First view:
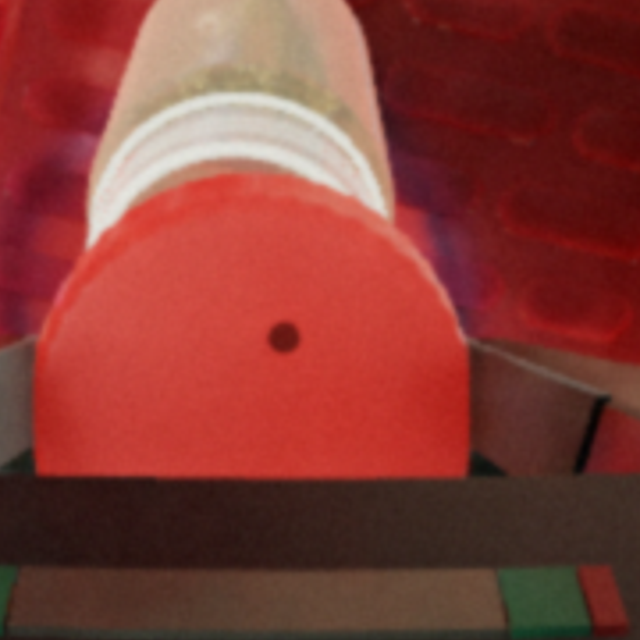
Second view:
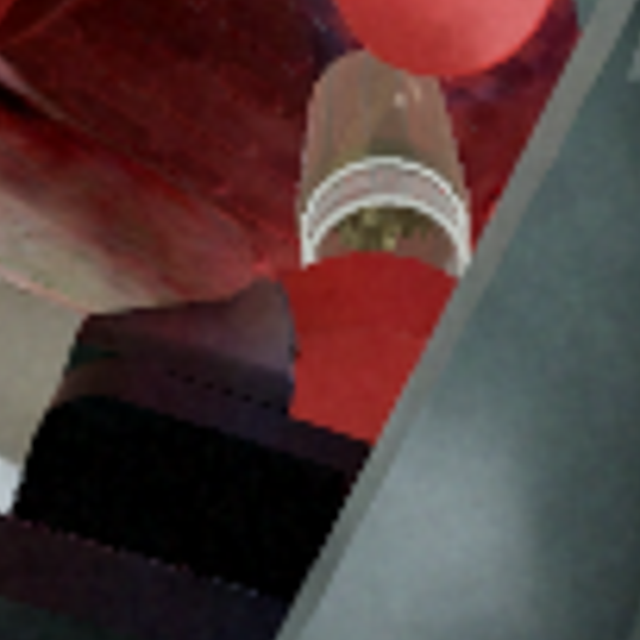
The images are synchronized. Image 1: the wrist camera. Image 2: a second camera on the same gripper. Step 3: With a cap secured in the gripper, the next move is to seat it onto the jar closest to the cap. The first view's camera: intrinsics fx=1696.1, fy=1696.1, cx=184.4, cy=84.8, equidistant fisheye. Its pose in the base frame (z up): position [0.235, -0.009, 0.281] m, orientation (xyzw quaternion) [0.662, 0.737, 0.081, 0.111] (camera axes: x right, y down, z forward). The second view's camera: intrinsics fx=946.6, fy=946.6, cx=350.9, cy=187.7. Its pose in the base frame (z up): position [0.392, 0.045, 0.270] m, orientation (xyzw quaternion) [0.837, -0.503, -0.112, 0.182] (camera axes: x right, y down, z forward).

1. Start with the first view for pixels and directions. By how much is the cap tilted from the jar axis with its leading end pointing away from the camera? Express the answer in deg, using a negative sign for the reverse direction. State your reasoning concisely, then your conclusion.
If it were straight, the cap would be seen about 25° from end-on
It's seen about 13° from end-on
Its rear end leans 25 - 13 = 12° closer to the camera, so its leading end points farther from the camera
Answer: 12
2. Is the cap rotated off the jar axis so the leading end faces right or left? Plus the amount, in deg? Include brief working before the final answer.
Leading end at (252, 382)
10 mm back along its center line: (251, 404)
If it were straight, that would be at (249, 426)
The difference has a component of 0.5 px right
At about 10.53 px/mm, that's 0.5 / 10.53 = 0.0 mm
Its rear end leans asin(0.0 / 10) = 0° that way
Answer: 0°
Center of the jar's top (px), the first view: (234, 285)
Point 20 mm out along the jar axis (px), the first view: (228, 357)
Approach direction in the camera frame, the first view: [0.06, -0.27, 0.96]
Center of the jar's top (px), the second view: (386, 271)
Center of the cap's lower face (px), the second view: (376, 342)
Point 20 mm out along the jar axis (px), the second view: (389, 324)
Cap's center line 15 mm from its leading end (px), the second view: (369, 406)
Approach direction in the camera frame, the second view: [0.00, -0.42, 0.91]
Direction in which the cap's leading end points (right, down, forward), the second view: [0.10, -0.59, 0.80]
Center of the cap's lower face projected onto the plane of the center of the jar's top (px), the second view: (374, 269)
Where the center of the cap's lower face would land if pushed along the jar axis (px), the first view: (256, 282)
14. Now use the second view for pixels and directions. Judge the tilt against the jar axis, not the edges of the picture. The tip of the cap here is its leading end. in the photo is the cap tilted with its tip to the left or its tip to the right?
right
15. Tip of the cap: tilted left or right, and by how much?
Right by 6°
